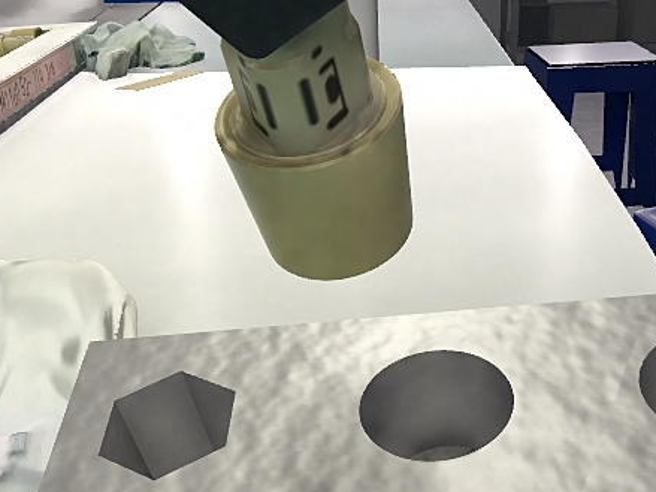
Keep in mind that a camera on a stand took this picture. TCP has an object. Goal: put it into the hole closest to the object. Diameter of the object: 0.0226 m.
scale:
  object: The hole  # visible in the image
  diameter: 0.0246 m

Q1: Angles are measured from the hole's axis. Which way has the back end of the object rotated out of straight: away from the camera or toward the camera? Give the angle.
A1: Toward the camera, 7°

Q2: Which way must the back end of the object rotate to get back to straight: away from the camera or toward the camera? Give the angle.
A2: Away from the camera, 7°

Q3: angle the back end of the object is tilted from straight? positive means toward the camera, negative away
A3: +7°

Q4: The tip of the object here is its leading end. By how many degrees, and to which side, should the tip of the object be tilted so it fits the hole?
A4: 3° to the left

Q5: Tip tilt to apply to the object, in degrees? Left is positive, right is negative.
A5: +3°

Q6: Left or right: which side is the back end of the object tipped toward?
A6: Left

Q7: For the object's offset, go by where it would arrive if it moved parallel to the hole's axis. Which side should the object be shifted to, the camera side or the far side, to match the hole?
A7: The camera side, 3.4 mm.

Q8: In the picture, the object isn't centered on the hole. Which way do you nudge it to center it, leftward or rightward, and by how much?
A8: Rightward, 9.5 mm

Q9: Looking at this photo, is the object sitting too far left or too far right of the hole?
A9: It's sitting too far left.
